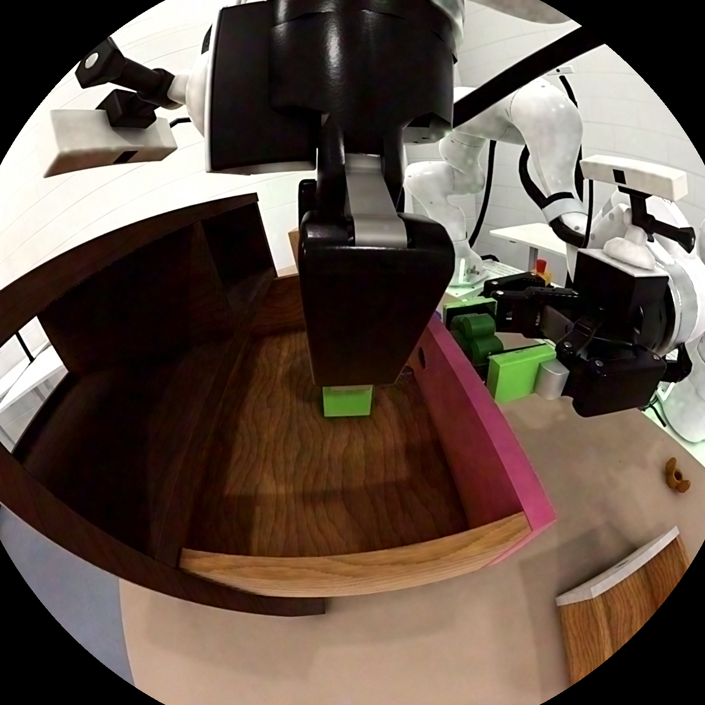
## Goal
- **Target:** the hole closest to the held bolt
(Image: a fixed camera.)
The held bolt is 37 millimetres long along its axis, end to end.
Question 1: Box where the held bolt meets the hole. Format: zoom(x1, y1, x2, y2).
zoom(360, 310, 460, 410)
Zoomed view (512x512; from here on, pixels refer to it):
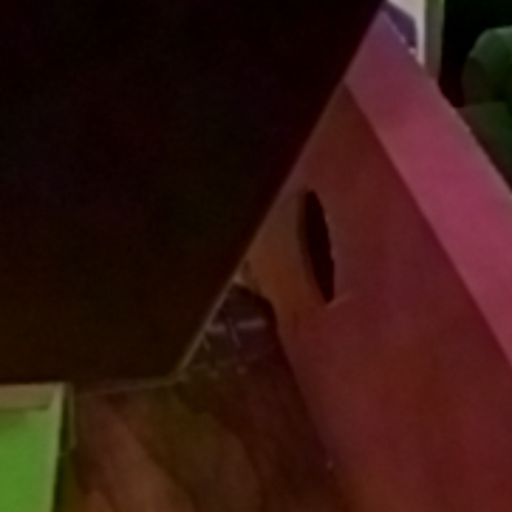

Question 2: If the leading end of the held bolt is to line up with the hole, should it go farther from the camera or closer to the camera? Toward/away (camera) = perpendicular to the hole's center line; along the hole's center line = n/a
closer

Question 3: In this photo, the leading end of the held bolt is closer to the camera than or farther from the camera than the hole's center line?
farther

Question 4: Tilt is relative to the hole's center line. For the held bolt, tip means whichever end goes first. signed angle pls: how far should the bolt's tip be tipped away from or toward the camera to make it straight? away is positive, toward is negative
-3.2°

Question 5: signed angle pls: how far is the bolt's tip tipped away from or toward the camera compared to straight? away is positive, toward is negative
+3.2°
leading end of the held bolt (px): (271, 322)
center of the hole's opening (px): (314, 246)
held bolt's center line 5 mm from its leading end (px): (226, 328)
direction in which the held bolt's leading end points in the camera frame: [0.99, -0.12, 0.05]
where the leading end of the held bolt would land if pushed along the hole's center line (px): (310, 315)
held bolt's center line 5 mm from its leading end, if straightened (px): (226, 330)
